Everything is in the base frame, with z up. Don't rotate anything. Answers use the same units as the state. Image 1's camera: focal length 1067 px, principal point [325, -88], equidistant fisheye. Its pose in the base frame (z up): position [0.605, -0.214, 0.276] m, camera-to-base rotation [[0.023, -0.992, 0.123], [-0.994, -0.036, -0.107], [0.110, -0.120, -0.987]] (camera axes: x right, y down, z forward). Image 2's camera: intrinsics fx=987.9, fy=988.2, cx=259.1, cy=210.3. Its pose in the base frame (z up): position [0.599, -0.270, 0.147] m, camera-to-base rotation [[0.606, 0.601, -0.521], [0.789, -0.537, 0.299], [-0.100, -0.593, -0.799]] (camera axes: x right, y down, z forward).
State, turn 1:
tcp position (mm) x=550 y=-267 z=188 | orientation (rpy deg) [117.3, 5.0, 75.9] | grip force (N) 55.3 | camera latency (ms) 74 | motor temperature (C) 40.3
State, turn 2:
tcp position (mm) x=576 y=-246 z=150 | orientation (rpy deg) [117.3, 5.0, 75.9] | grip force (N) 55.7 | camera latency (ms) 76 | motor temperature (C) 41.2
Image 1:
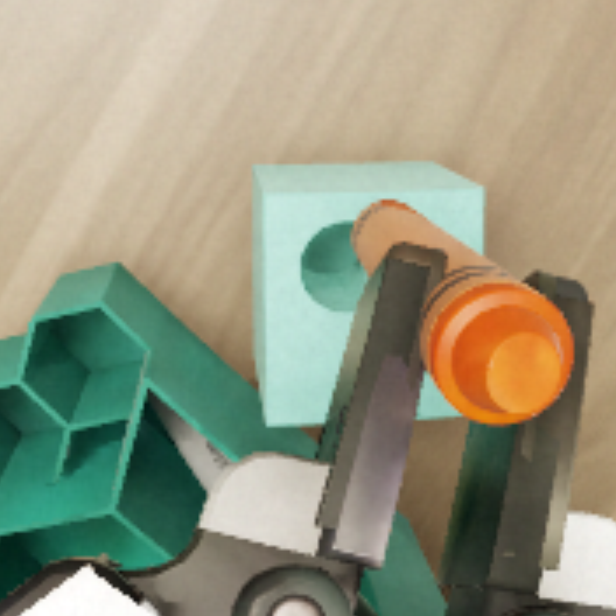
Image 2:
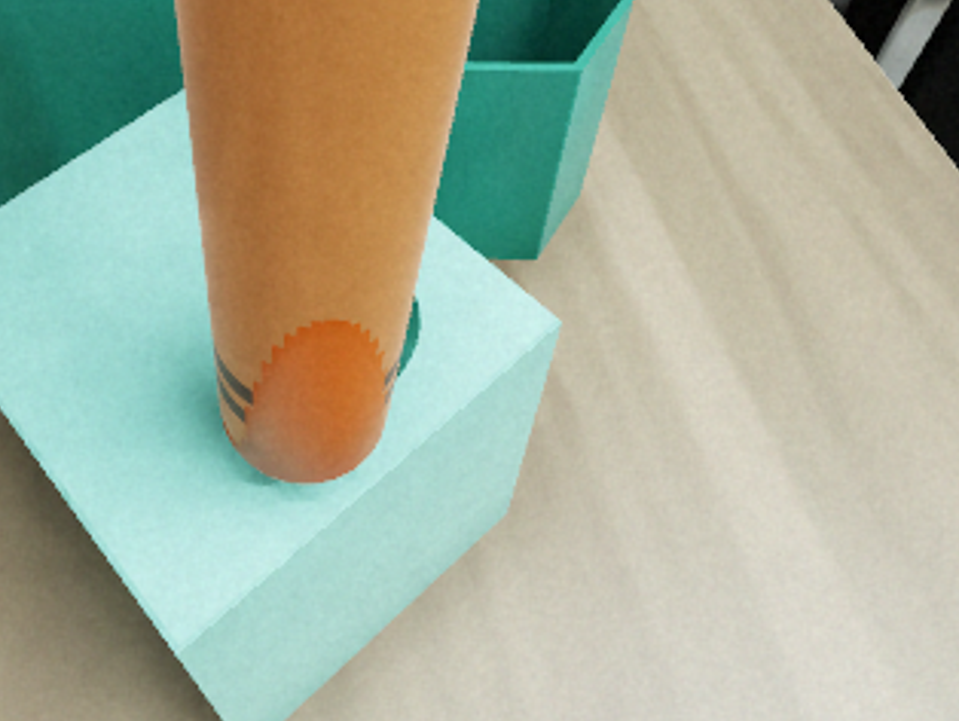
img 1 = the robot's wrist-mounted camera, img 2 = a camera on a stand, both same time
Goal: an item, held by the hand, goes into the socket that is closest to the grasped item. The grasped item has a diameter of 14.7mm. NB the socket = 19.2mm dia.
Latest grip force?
55.7 N

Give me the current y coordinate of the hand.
-246

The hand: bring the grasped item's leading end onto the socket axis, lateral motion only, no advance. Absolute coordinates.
x=569 y=-238 z=150

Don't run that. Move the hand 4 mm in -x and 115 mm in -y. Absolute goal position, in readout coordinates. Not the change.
x=572 y=-361 z=150
